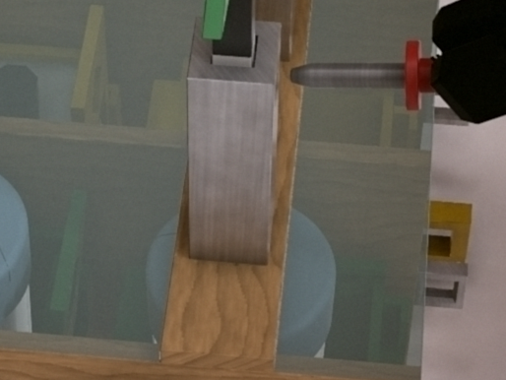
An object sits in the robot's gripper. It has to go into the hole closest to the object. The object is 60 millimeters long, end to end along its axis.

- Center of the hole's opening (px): (276, 87)
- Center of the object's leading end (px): (290, 75)
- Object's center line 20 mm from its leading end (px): (376, 75)
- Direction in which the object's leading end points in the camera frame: [-0.99, 0.00, 0.17]
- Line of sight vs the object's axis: 83°
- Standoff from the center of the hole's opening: 3 mm
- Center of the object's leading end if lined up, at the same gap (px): (289, 89)
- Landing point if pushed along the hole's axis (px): (276, 74)
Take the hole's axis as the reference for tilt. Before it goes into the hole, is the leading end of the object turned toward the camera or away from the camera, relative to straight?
away
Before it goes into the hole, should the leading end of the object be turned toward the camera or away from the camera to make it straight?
toward
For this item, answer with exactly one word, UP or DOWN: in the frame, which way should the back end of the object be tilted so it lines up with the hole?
DOWN
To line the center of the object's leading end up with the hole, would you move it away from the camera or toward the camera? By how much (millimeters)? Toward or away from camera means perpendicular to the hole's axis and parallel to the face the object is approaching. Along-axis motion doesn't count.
Can't tell exactly from this view: somewhere between 1 mm toward and 24 mm away. I'd look again from closer, or from another side.
